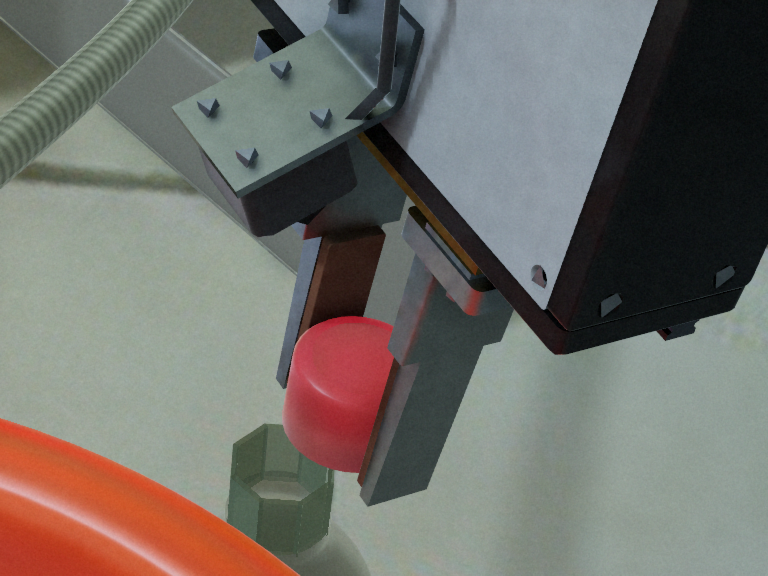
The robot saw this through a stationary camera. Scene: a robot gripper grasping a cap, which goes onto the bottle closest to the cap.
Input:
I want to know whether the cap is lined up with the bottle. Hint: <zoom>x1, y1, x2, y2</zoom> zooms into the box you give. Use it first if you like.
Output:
<zoom>110, 146, 540, 576</zoom>
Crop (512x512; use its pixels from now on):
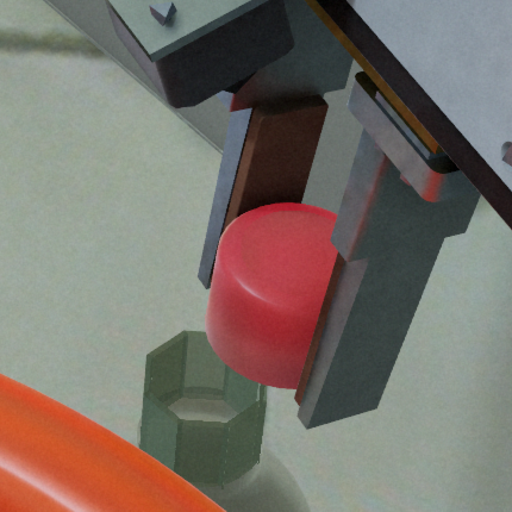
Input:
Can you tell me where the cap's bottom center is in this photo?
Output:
(282, 336)
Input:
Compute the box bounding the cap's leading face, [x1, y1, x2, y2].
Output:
[205, 281, 359, 394]
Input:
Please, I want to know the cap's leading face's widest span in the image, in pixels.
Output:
155 px
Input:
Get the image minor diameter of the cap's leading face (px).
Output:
110 px
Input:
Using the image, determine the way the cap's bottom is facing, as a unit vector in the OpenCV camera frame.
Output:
[-0.16, 0.74, 0.65]
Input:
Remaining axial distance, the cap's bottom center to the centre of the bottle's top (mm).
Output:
9.4 mm
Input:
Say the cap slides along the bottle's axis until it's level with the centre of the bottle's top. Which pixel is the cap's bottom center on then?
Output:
(278, 367)
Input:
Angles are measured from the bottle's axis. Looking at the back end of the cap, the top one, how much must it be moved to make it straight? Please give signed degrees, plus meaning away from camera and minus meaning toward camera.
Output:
-4°
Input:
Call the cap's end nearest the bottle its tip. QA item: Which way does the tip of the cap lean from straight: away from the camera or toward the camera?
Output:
The tip leans 4° toward the camera.
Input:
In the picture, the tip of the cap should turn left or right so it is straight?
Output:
right
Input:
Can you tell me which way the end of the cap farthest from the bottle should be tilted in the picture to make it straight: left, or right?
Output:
Left
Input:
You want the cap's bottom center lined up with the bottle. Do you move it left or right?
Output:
Left
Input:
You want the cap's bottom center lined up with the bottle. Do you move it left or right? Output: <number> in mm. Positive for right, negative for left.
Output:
-14.1
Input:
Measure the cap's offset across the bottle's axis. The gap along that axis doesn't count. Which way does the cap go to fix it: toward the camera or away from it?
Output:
Toward the camera, 4.9 mm.
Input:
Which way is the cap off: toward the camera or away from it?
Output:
Away from the camera, 4.9 mm.
